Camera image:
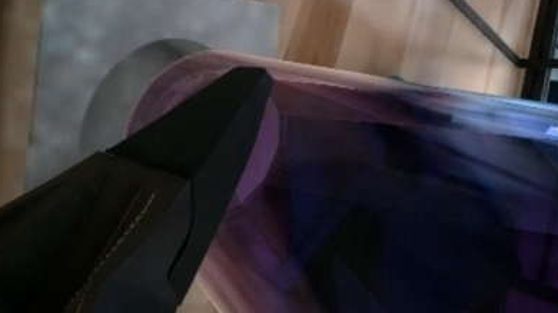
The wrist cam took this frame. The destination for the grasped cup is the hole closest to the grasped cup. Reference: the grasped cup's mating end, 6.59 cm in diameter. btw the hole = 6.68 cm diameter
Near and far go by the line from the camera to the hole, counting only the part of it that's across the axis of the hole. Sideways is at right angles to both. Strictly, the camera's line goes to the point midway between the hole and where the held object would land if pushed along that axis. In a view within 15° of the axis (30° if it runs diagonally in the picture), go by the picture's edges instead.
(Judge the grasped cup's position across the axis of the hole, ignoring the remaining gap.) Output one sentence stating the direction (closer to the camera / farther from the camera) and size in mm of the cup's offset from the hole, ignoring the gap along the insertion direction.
The cup is 8.5 mm farther from the camera.
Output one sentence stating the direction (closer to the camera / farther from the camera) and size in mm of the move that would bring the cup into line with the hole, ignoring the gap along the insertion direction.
Move it 8.5 mm closer to the camera.
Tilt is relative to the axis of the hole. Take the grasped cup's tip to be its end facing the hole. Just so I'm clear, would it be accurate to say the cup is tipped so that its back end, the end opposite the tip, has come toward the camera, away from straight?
Yes
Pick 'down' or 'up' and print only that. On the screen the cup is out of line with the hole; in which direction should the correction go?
down
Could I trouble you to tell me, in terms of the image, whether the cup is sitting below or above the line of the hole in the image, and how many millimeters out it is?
Above, 2.9 mm
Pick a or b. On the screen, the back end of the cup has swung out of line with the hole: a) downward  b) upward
a
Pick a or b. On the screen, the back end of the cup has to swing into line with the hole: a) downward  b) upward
b
